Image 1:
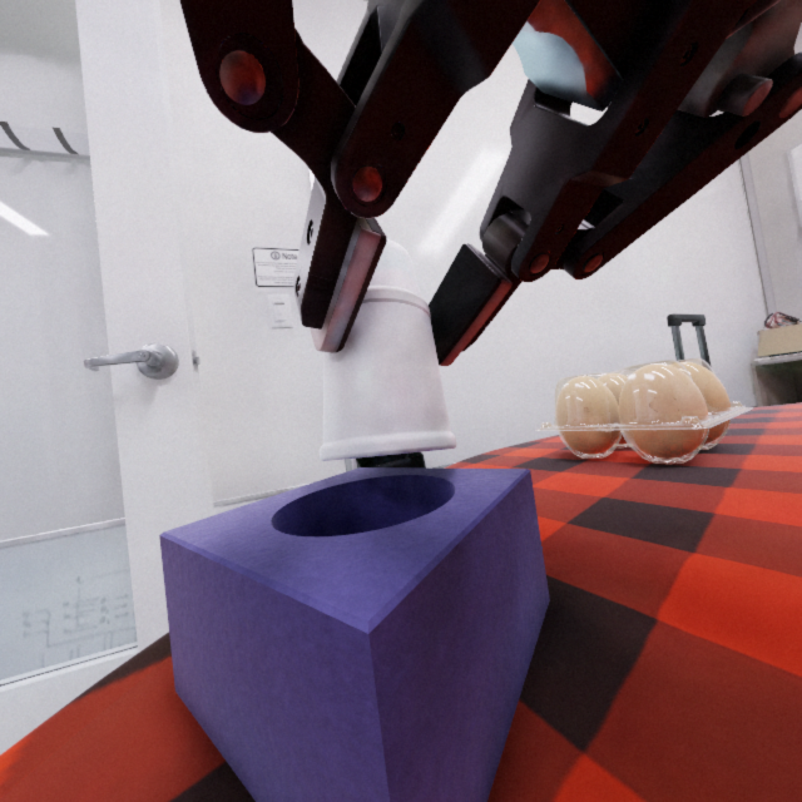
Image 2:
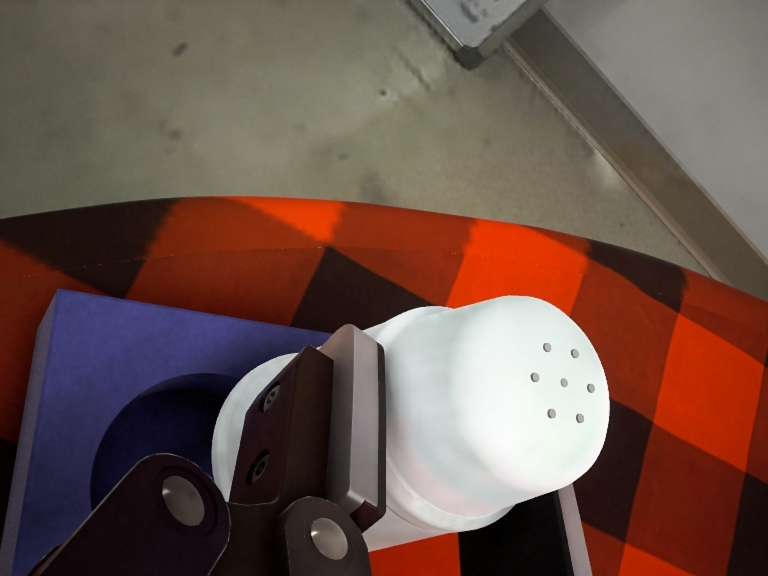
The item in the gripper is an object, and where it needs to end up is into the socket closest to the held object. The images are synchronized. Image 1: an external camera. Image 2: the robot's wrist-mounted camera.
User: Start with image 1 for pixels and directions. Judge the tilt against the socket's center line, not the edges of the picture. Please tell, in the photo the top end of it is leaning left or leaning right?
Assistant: right
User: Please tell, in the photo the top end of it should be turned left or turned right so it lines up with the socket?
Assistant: left
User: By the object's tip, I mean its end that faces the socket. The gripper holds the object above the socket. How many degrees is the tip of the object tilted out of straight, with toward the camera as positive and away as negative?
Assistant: +8°
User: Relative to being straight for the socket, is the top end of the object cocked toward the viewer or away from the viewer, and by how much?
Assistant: Away from the viewer, 8°
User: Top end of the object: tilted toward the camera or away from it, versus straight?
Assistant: Away
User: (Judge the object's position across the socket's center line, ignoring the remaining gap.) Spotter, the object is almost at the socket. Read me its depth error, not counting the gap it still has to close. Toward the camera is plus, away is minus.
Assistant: -17.5 mm
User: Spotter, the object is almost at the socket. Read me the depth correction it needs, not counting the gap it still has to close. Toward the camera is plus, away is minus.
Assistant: +17.5 mm
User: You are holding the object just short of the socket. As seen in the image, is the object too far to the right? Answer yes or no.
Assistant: Yes
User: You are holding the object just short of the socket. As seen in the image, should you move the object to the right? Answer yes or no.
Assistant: No
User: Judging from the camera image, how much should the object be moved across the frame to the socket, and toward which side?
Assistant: 7.9 mm toward the left
